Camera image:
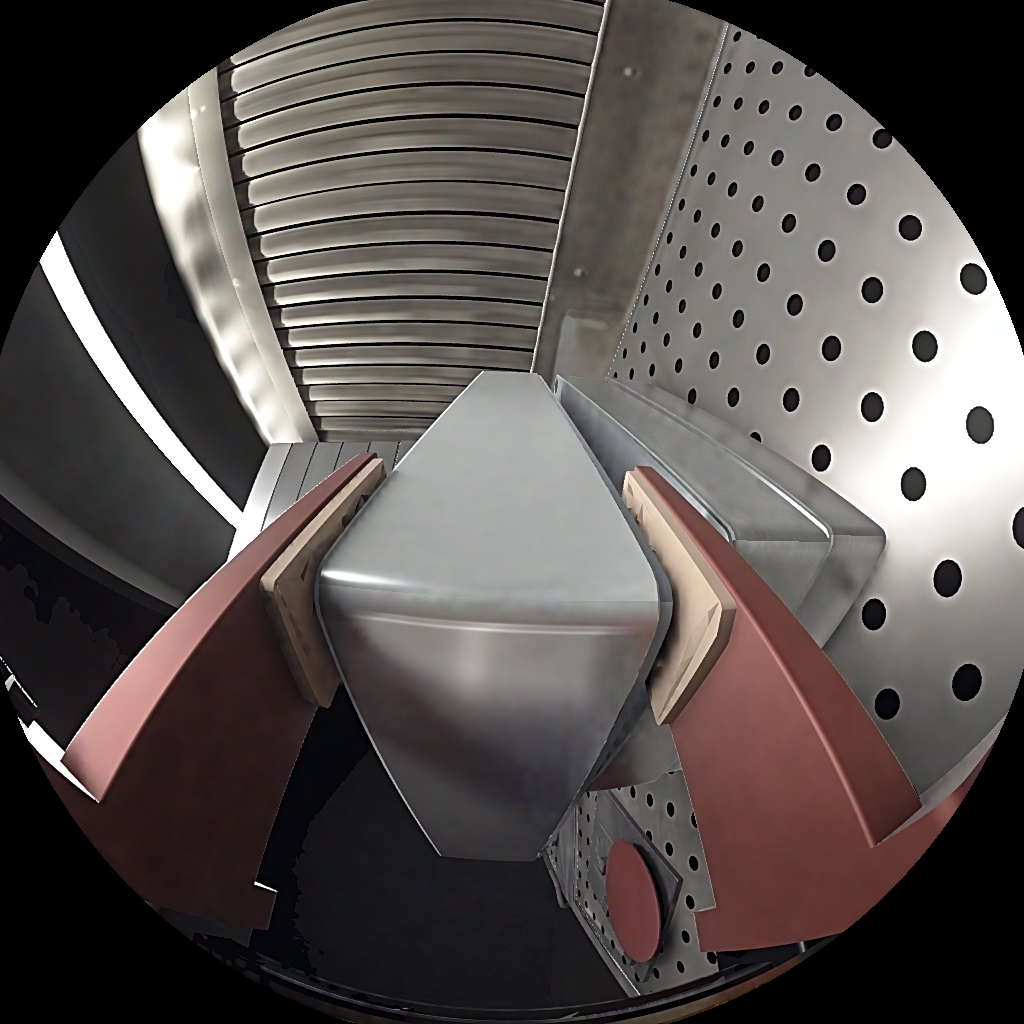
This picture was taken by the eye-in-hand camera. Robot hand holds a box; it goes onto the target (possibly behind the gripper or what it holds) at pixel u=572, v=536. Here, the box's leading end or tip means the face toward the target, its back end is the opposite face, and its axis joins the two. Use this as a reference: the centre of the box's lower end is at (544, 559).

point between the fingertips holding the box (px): (502, 516)
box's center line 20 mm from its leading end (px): (504, 558)
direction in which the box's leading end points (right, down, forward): [1.00, 0.05, 0.02]
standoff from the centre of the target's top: 22 mm
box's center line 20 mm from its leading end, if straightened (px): (504, 558)
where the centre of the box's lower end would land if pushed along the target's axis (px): (586, 561)
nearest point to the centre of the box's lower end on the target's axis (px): (535, 535)

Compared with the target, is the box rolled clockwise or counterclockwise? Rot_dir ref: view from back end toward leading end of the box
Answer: counterclockwise

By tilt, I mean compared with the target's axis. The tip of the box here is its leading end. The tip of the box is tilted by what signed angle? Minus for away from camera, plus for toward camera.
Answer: +5°

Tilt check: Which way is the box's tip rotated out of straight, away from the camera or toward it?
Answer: The tip is rotated 5° toward the camera.

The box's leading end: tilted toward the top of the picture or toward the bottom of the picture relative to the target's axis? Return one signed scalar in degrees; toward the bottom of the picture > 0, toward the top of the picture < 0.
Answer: 0

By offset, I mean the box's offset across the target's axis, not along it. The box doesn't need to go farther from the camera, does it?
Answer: Yes, it does.

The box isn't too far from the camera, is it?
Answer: No, it isn't.
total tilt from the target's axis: 5 degrees
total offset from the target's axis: 35 mm
